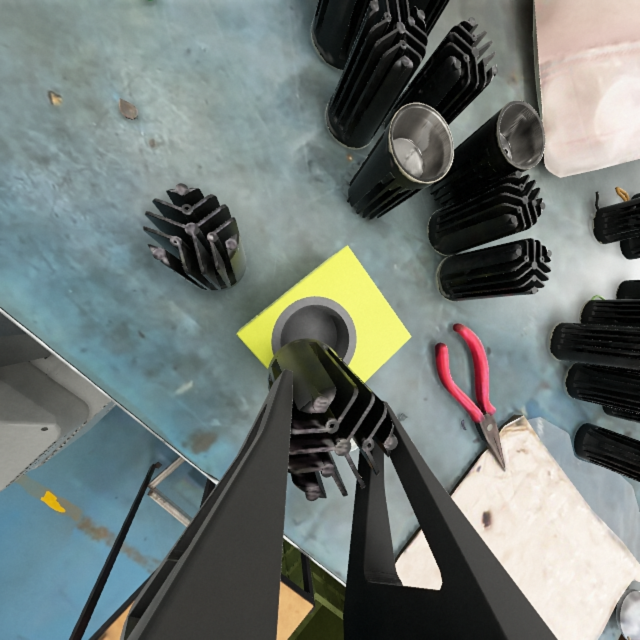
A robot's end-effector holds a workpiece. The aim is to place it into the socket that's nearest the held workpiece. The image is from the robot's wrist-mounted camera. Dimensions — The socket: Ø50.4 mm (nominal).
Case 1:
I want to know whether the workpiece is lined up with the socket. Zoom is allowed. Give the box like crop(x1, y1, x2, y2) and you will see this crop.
crop(120, 220, 390, 490)
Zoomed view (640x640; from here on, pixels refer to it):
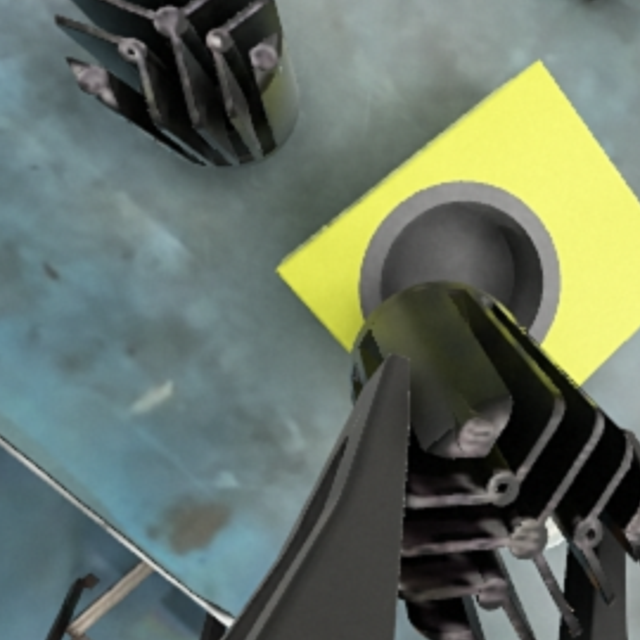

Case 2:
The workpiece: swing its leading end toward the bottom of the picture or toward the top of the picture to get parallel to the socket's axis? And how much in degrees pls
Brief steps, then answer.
Leading end at x=438, y=367
50 mm back along its center line: x=485, y=457
If it were straight, that would be at x=495, y=431
The difference has a component of 24.7 px toward the bottom of the picture
At about 5.09 px/mm, that's 24.7 / 5.09 = 4.9 mm
Its rear end leans asin(4.9 / 50) = 6° that way, so its leading end points toward the top of the picture
Answer: Down, 6°

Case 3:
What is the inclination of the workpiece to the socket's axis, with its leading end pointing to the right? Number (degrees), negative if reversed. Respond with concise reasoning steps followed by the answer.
Leading end at x=438, y=367
50 mm back along its center line: x=485, y=457
If it were straight, that would be at x=495, y=431
The difference has a component of 9.0 px to the left
At about 4.93 px/mm, that's 9.0 / 4.93 = 1.8 mm
Its rear end leans asin(1.8 / 50) = 2° that way, so its leading end points to the right
Answer: +2

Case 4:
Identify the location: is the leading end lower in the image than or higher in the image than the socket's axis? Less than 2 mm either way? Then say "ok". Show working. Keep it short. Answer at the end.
Leading end at x=438, y=367, socket at x=465, y=285
Gap along the axis ≈ 8.9 mm
Pushed straight in, it lands at x=431, y=359
Its miss has a component of 72.4 px toward the bottom of the picture
Scale that way ≈ 3.36 px/mm
Offset = 72.4 / 3.36 = 21.5 mm
Answer: Lower
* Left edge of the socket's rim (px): x=380, y=288
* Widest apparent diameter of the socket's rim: 170 px
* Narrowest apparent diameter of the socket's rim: 161 px
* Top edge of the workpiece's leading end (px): x=439, y=280
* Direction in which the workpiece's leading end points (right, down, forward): [-0.24, -0.13, 0.96]
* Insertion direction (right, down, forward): [-0.28, -0.03, 0.96]
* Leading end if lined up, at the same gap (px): x=473, y=289
